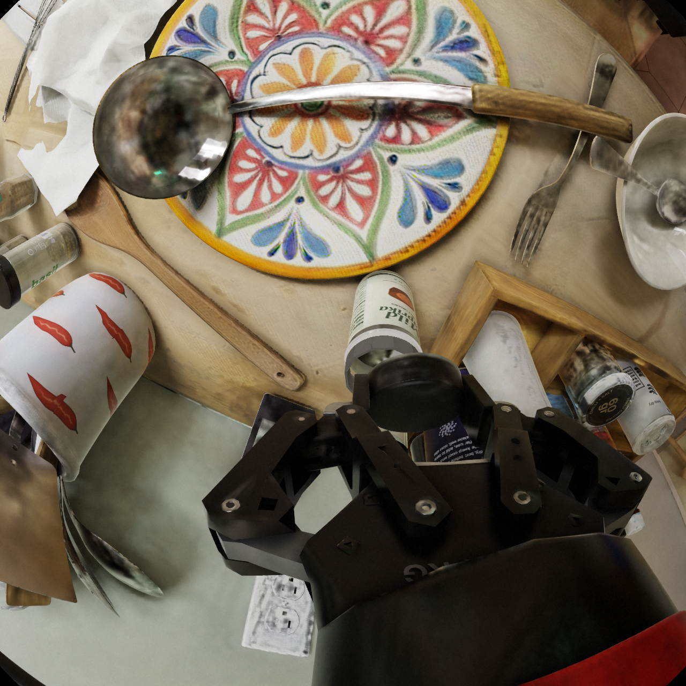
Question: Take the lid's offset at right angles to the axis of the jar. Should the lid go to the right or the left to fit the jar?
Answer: It should go to the left.
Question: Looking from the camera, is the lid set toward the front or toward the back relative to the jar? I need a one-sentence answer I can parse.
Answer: It is set toward the front.
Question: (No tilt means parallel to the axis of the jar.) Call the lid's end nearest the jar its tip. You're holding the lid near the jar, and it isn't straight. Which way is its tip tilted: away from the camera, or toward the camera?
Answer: toward
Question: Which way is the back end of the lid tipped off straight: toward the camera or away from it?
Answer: The back end is tipped away from the camera.
